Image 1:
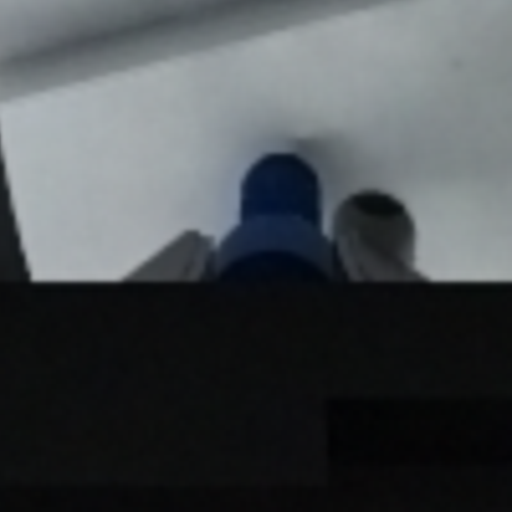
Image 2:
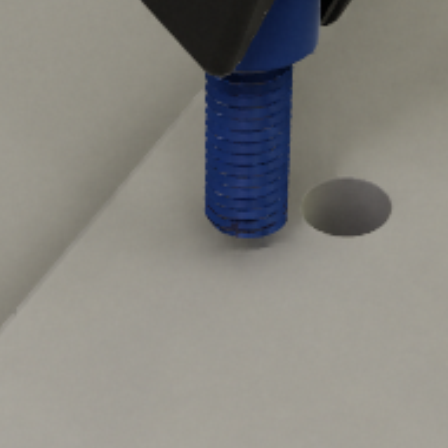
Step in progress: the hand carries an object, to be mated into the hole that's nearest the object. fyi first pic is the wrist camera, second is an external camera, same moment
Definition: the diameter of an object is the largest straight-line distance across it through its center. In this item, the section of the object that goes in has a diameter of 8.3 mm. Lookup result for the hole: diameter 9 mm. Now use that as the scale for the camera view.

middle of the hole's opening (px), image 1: (372, 236)
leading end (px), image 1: (281, 191)
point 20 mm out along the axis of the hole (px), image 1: (357, 340)
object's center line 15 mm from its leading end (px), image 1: (276, 257)
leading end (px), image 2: (246, 214)
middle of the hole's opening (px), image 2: (346, 205)
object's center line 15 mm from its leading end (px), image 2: (247, 85)
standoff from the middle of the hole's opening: 2 mm
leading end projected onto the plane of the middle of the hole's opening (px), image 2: (246, 230)
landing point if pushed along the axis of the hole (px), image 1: (283, 182)
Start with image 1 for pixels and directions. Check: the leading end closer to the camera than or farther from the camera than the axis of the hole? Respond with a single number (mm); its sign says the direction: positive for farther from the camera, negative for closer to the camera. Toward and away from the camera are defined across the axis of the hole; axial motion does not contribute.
-3
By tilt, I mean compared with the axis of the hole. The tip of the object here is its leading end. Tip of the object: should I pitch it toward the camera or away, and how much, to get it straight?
Toward, 3°
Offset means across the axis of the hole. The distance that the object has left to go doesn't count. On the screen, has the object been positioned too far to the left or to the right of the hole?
It has been positioned too far to the left.
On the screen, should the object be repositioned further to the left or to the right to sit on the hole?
It should be repositioned further to the right.
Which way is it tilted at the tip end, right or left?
left
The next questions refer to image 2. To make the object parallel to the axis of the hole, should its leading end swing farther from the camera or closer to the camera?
farther
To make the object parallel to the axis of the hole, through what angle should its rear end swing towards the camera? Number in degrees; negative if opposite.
+5
